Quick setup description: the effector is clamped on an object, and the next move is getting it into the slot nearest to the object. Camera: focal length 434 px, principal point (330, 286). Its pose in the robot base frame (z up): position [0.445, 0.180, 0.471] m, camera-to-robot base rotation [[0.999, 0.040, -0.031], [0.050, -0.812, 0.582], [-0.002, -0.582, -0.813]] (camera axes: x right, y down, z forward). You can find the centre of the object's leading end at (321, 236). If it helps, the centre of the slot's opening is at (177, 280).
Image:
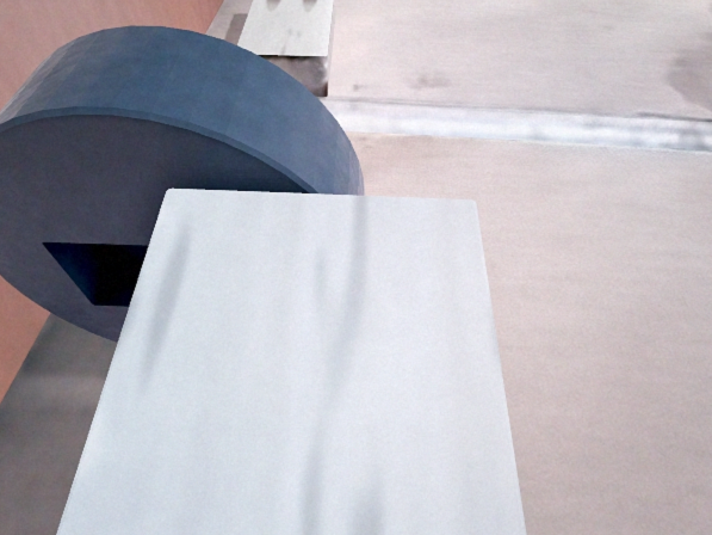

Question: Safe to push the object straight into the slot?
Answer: No. Tilt the object's rear end 5° nearer to the camera, pivoting on its leading end. Shift the object 22.6 mm to the left and 26.3 mm further from the camera. Then slide it straight in.
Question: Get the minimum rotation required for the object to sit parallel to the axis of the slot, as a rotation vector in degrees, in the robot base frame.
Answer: [-5, 0, 0]
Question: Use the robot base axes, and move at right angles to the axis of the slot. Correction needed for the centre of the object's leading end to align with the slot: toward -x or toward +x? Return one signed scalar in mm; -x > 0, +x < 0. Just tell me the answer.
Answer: 29.4
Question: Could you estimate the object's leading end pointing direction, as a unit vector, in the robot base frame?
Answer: [0.00, 1.00, 0.10]
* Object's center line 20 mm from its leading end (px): (312, 355)
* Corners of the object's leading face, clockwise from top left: (165, 186), (477, 198), (444, 275), (202, 264)
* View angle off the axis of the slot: 57°
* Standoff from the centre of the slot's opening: 3.5 mm
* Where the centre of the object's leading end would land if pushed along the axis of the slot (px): (322, 219)
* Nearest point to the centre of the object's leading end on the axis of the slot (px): (172, 295)
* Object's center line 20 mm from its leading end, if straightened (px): (311, 349)
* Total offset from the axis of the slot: 34.7 mm
